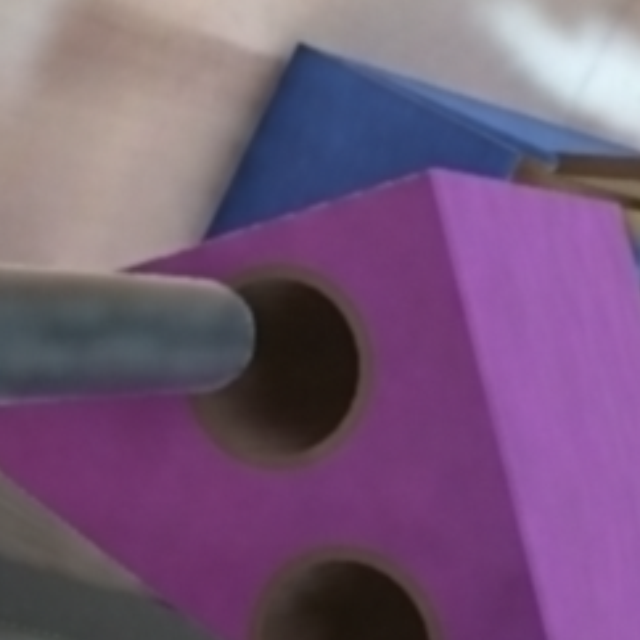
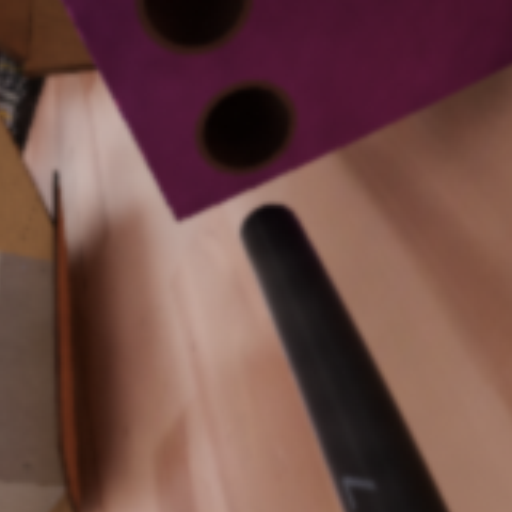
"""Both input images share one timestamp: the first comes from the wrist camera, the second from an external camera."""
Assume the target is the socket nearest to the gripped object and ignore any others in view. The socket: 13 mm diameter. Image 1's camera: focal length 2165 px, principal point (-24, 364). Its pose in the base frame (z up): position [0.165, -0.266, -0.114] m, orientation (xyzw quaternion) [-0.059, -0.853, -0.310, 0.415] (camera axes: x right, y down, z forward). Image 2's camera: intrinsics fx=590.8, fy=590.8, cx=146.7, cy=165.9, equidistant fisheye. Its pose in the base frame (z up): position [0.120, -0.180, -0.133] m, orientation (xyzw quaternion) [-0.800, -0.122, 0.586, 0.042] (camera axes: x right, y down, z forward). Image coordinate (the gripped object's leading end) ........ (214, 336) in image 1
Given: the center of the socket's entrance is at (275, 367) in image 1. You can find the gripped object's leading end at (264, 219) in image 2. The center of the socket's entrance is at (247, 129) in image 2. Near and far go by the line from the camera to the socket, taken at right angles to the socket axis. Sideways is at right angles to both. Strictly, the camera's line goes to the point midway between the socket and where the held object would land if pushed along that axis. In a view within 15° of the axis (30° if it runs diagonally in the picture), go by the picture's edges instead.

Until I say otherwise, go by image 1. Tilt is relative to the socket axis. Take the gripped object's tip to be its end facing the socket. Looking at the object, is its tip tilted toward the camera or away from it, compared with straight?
away

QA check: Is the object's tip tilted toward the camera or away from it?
The tip is tilted 2° away from the camera.

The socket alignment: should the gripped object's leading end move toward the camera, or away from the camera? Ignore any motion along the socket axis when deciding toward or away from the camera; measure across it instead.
Away

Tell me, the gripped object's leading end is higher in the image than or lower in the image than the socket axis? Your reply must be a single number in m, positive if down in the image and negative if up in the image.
-0.0022
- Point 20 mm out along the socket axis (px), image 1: (148, 369)
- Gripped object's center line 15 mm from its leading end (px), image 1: (109, 335)
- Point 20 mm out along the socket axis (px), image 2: (299, 211)
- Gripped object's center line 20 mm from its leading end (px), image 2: (322, 345)
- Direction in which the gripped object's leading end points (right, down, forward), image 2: [-0.13, -0.53, 0.84]
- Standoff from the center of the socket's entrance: 0.0174 m
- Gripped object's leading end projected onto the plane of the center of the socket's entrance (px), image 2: (225, 147)
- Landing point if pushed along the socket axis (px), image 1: (320, 336)
